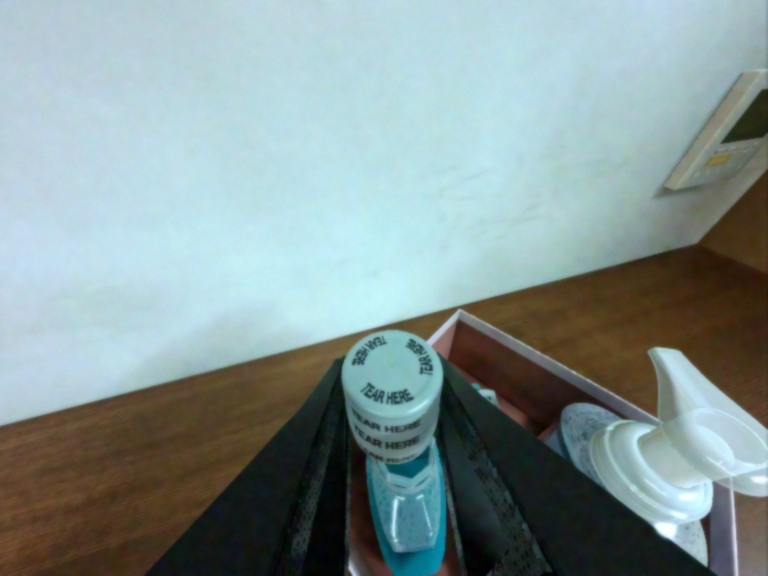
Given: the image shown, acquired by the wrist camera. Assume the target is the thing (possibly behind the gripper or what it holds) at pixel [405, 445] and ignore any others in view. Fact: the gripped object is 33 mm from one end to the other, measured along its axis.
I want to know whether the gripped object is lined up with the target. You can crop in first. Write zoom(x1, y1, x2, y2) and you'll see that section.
zoom(220, 330, 440, 550)
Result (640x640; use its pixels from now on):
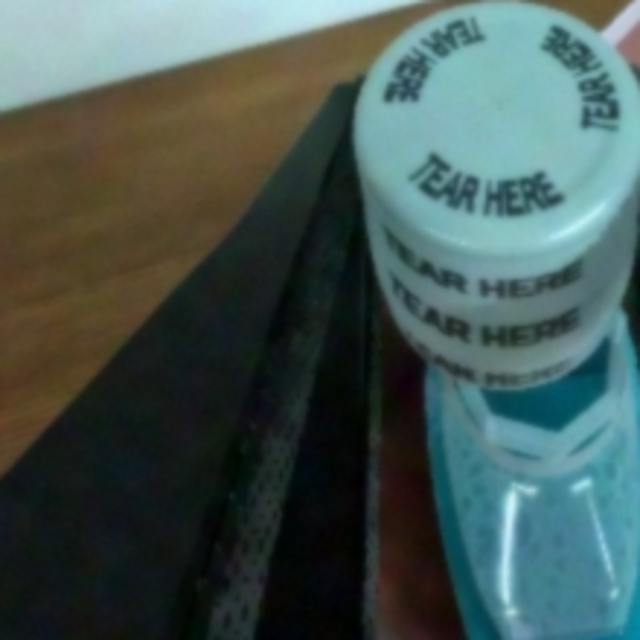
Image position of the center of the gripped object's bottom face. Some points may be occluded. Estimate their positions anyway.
(503, 252)
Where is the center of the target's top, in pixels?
(538, 334)
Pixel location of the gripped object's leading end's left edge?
(384, 245)
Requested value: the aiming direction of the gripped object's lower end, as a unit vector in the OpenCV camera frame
[0.03, 0.80, 0.60]
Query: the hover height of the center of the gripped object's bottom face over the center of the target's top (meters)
0.0202
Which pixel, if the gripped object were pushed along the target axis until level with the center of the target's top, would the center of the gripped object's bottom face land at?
(504, 305)
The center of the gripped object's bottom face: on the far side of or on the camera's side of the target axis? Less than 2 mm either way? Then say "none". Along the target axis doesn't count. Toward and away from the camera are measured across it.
Far side
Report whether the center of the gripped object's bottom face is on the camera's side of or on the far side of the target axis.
Far side
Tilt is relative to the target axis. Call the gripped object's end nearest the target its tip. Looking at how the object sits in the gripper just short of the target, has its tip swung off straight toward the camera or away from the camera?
Its tip has swung 5° toward the camera.
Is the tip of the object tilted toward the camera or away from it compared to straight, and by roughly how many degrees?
Toward the camera, 5°
